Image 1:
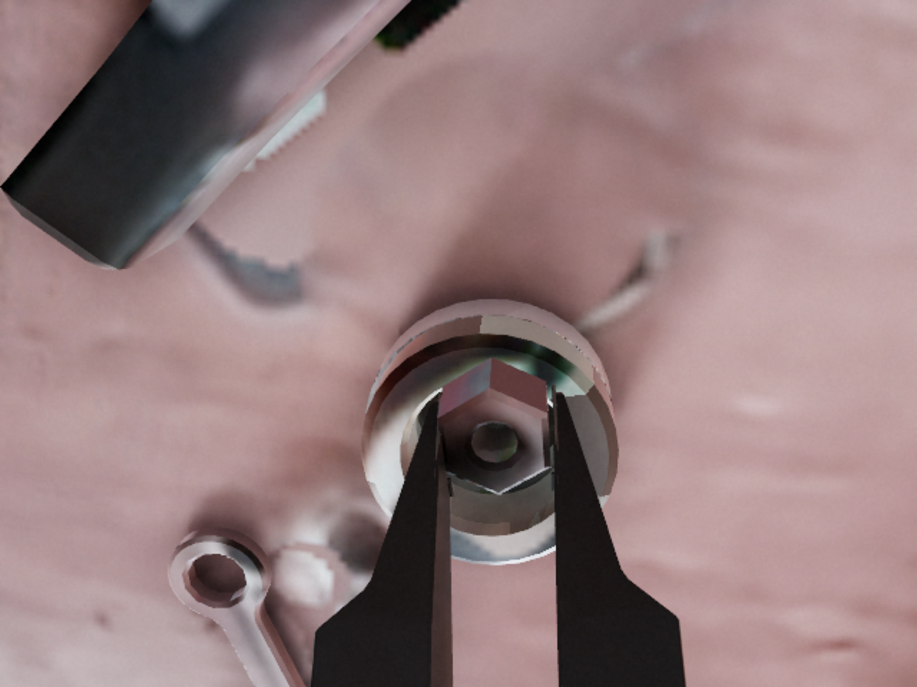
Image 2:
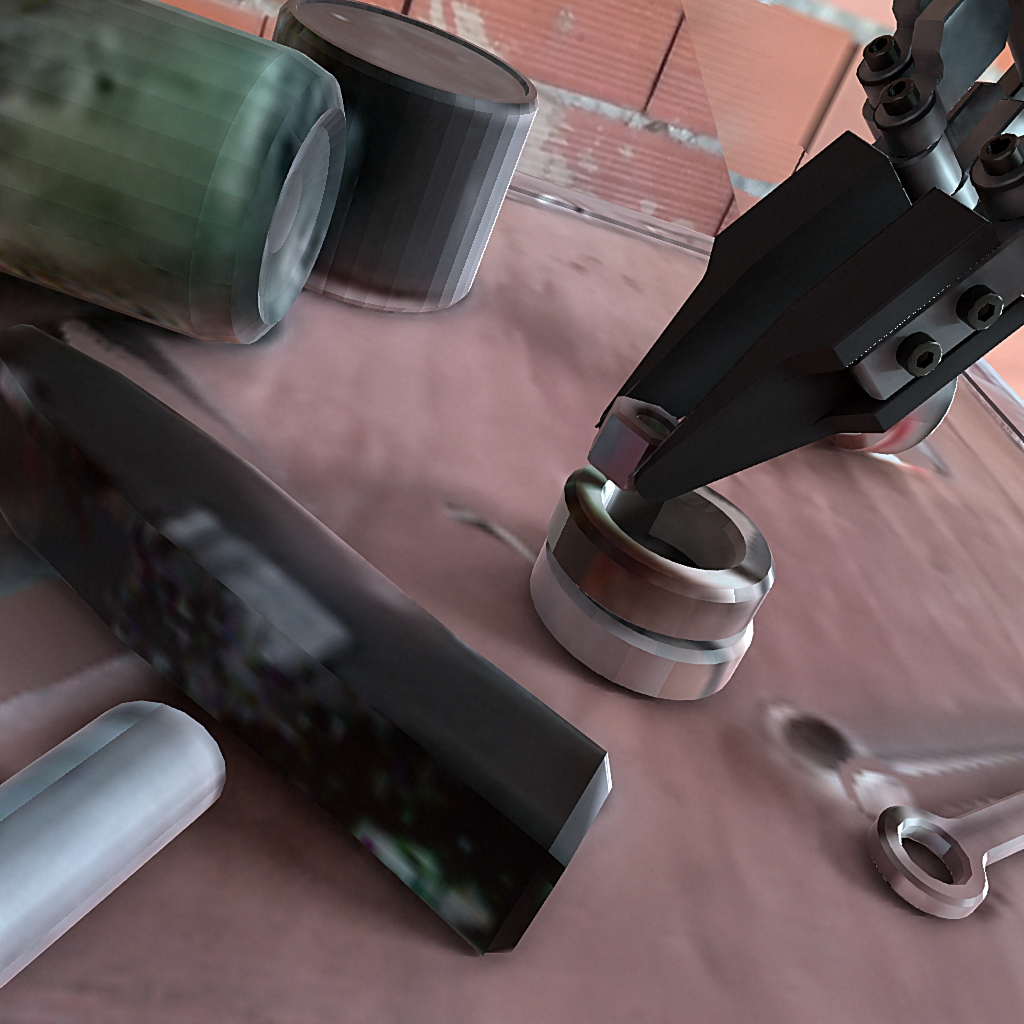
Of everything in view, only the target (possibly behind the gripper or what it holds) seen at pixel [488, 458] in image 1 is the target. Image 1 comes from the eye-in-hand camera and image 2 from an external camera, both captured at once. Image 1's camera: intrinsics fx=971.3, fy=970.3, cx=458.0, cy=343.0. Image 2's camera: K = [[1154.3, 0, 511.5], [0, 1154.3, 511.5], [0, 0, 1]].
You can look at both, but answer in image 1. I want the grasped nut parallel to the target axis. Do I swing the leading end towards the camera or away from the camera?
Away
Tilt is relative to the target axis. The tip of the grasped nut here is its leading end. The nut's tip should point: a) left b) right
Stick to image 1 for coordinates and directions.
b
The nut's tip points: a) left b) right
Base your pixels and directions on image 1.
a
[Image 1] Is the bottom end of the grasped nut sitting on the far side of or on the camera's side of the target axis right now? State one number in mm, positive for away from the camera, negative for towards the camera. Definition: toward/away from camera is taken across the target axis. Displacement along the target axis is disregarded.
-11.4
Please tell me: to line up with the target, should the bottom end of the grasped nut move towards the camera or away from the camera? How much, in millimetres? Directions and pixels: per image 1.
11.4 mm away
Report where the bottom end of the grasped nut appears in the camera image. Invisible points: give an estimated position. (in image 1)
x=496, y=406
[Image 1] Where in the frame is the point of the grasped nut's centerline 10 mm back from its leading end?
x=494, y=446
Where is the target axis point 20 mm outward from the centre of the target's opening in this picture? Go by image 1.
x=478, y=531
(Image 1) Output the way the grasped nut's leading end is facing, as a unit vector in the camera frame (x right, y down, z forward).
[0.06, -0.44, 0.90]
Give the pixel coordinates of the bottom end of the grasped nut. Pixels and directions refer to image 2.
x=626, y=472
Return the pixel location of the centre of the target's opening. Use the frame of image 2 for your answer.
x=674, y=520
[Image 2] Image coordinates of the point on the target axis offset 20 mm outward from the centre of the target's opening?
x=726, y=420
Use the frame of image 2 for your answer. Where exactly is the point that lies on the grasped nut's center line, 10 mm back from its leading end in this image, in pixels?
x=656, y=421
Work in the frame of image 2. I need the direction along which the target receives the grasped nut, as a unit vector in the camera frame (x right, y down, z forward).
[-0.34, 0.79, 0.52]
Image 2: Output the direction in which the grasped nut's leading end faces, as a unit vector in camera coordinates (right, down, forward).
[-0.42, 0.79, 0.46]
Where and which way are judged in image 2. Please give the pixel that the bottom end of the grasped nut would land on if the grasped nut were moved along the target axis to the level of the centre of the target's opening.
x=611, y=504
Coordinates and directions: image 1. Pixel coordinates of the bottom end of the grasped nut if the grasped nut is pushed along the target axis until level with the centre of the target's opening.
x=498, y=388
